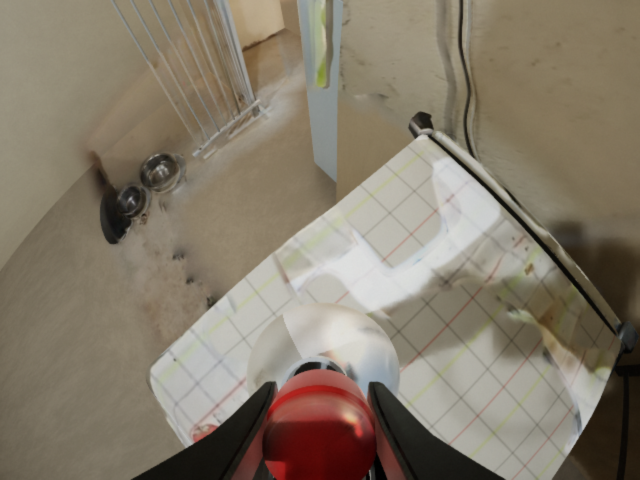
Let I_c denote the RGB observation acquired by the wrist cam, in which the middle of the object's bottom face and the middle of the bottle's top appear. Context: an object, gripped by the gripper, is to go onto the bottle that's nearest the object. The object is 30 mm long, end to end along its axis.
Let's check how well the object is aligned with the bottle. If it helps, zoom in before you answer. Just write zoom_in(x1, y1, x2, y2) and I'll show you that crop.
zoom_in(220, 280, 420, 480)
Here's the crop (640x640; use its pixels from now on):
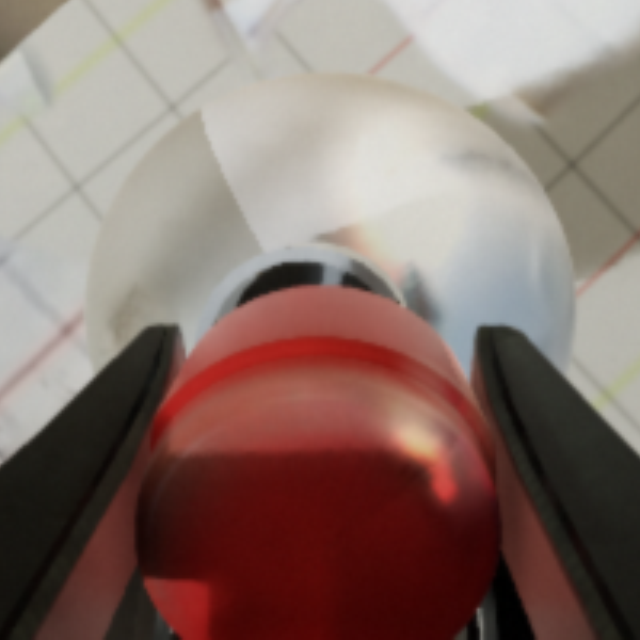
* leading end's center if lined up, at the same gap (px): x=295, y=362
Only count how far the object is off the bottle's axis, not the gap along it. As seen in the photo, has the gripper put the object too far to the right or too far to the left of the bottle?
It has put it too far to the right.
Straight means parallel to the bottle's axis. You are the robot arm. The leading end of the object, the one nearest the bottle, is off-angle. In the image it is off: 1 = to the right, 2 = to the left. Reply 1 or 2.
2
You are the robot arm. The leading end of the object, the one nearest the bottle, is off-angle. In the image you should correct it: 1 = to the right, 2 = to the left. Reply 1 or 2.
1
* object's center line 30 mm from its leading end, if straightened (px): x=291, y=505
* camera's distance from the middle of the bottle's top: 10.9 cm
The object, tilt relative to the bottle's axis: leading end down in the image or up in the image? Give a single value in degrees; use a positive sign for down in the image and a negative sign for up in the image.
-7
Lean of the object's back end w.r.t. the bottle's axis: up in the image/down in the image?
down
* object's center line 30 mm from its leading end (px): x=317, y=556
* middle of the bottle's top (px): x=303, y=352
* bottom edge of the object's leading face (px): x=322, y=550
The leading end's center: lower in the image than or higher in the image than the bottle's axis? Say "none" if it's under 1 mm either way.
lower
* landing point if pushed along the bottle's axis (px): x=327, y=407
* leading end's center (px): x=322, y=422
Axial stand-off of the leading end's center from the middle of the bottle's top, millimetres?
Hard to tell from nearly end-on: roughly 0 to 11 mm. A side view would help.
